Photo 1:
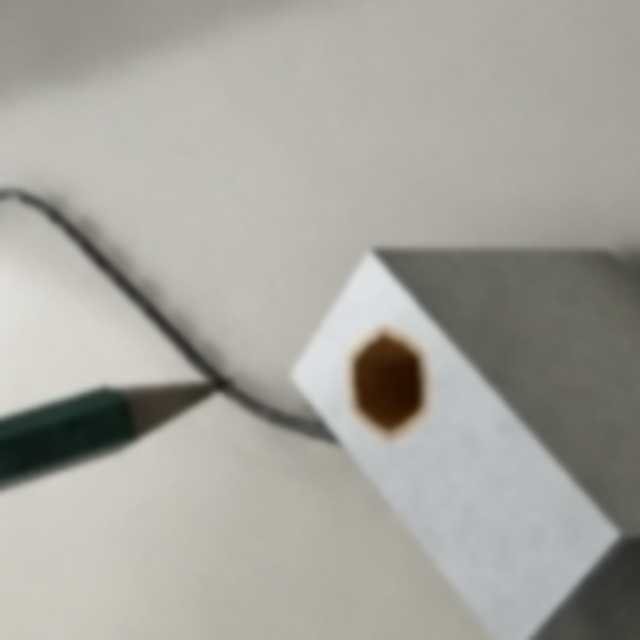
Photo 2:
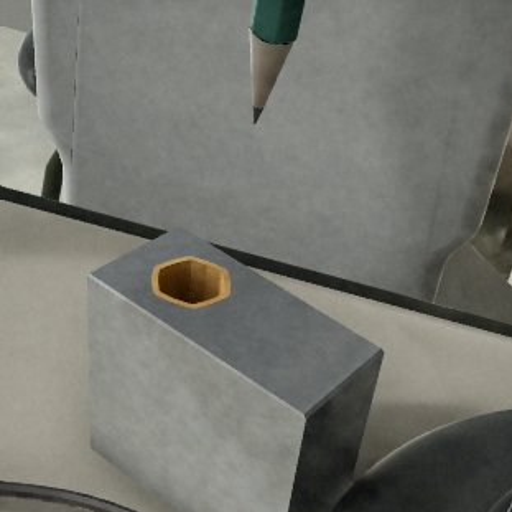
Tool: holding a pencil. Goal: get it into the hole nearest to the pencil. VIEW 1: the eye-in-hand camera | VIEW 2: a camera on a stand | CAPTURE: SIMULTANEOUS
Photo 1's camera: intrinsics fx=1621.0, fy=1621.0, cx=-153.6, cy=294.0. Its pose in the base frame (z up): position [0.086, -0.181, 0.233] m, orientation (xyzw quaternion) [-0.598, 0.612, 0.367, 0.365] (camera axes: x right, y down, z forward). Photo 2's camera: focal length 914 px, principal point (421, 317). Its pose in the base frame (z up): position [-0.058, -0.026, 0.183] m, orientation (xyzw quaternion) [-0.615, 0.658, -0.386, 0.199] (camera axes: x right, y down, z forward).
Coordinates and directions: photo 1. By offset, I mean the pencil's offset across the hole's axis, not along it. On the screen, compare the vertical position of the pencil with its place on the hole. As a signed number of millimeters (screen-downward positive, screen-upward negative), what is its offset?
-1.2 mm

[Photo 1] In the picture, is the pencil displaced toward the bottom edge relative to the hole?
No

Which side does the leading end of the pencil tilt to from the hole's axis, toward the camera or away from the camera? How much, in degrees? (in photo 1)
away, 2.0 degrees

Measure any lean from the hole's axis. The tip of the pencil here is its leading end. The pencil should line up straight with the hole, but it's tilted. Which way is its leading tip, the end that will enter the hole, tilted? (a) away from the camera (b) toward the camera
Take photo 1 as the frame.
a

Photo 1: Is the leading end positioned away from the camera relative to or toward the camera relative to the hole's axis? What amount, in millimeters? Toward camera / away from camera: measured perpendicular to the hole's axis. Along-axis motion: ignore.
toward, 8.3 mm

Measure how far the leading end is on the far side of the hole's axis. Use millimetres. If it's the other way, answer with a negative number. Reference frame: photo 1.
-8.3

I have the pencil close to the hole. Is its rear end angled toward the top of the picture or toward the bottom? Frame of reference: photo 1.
Bottom

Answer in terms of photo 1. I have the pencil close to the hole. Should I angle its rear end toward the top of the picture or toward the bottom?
Top
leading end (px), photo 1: (235, 380)
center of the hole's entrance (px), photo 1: (387, 382)
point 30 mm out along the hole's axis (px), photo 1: (203, 392)
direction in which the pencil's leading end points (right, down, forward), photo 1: [0.84, -0.20, 0.50]
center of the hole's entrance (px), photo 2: (191, 281)
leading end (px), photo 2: (254, 123)
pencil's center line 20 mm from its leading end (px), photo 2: (275, 18)
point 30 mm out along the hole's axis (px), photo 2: (202, 135)
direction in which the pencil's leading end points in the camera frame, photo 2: [-0.29, 0.61, 0.74]
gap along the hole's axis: 32.2 mm
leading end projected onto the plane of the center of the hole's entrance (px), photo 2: (237, 278)
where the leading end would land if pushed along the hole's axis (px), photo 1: (437, 370)
